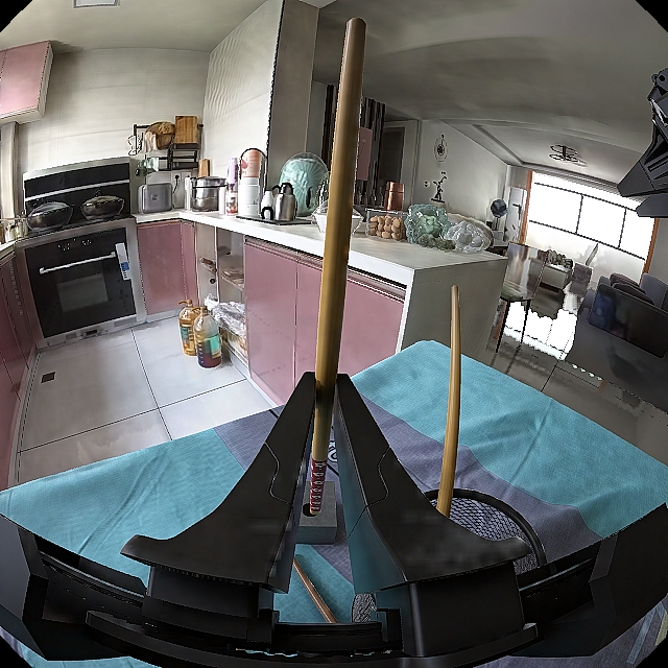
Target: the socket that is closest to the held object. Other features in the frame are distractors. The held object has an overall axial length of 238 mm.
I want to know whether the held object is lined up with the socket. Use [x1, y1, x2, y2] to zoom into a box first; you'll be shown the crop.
[260, 450, 370, 560]
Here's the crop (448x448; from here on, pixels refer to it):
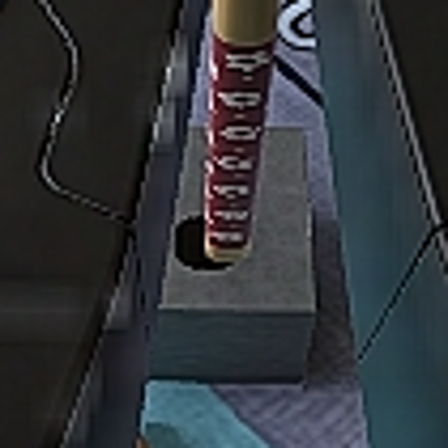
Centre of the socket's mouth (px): (206, 243)
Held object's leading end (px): (227, 244)
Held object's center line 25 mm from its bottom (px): (231, 195)
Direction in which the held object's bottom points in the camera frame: [-0.07, 0.78, 0.63]
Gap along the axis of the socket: 8.9 mm
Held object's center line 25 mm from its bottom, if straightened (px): (234, 165)
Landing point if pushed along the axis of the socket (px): (225, 269)

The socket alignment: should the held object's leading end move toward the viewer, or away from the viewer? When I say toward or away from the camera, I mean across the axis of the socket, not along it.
Away

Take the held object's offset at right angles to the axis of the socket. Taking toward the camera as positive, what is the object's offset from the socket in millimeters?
5.3 mm

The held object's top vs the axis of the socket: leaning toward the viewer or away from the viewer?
Toward

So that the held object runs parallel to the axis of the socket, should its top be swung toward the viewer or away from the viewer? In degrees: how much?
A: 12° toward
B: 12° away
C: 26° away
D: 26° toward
B
